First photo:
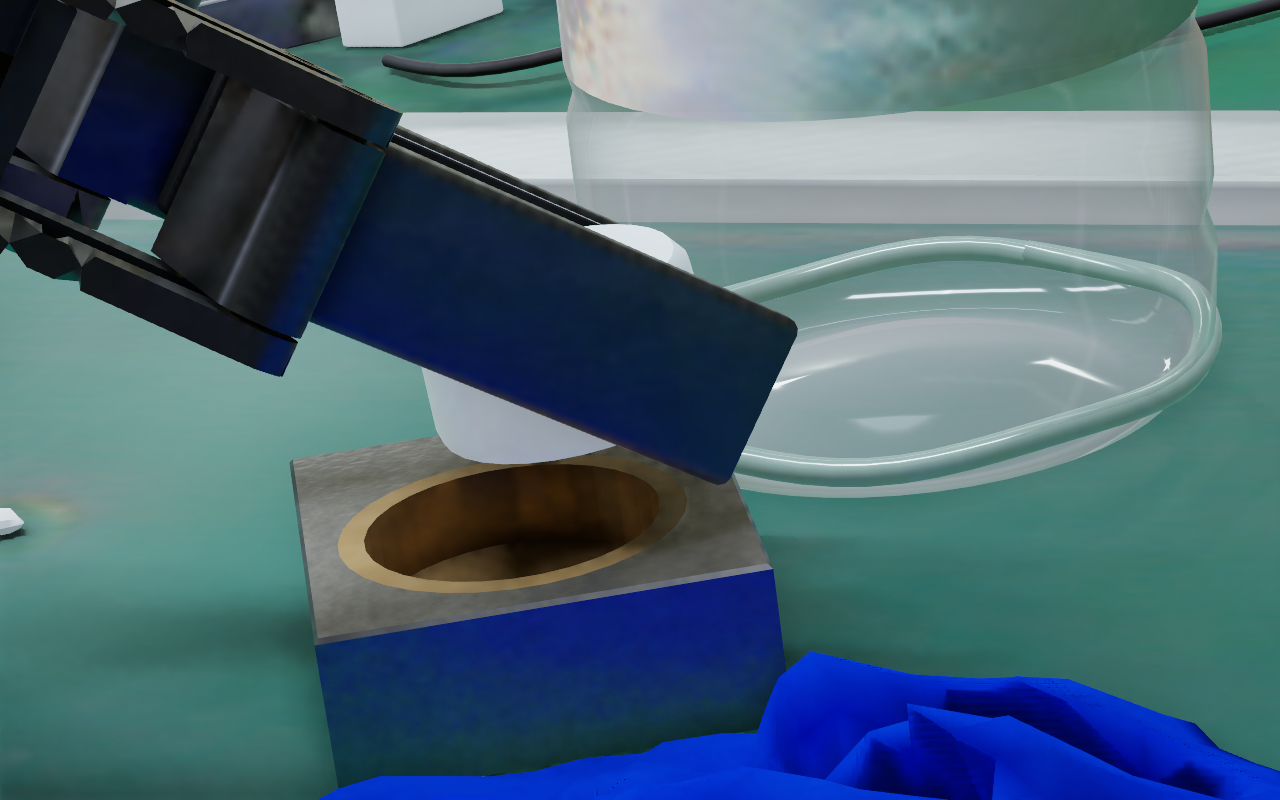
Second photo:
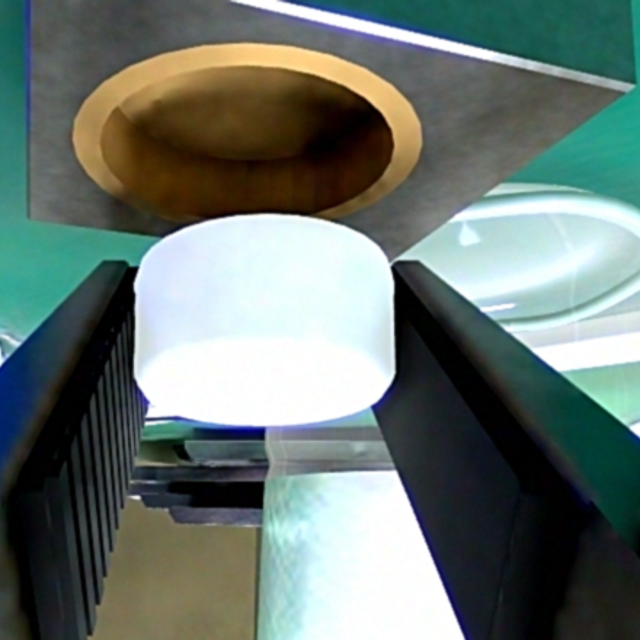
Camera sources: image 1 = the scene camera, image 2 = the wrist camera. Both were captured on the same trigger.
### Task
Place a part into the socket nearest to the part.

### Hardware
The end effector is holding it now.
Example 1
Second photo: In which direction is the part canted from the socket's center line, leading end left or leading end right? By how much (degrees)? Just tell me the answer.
1° left
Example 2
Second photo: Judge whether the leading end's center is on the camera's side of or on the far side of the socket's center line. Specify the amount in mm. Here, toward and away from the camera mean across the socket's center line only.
11.9 mm to the far side
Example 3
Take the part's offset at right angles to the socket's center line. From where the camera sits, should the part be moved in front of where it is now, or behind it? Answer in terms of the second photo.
in front
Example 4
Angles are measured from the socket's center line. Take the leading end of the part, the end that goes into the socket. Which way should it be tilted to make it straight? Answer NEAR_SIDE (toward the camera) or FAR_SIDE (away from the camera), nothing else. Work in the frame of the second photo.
NEAR_SIDE
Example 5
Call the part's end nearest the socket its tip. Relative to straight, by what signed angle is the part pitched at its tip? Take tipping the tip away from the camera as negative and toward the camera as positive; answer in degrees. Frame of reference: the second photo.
-6°
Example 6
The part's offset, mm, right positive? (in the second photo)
2.6 mm
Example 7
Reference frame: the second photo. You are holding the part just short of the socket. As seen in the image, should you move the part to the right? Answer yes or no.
No
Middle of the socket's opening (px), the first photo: [512, 521]
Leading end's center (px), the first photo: [579, 402]
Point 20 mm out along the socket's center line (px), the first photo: [489, 369]
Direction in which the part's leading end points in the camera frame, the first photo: [0.23, 0.90, 0.36]
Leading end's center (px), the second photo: [262, 280]
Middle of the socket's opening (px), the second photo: [245, 159]
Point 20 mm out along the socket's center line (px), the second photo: [242, 310]
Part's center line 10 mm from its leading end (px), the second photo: [262, 347]
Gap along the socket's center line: 11.8 mm
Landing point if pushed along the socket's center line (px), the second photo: [264, 202]
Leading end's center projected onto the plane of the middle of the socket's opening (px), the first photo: [591, 490]
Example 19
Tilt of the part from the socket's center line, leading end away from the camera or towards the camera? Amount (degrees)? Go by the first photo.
1° away
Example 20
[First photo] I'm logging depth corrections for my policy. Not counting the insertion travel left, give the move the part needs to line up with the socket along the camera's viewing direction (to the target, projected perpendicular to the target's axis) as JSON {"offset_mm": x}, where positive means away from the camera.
{"offset_mm": -6.5}
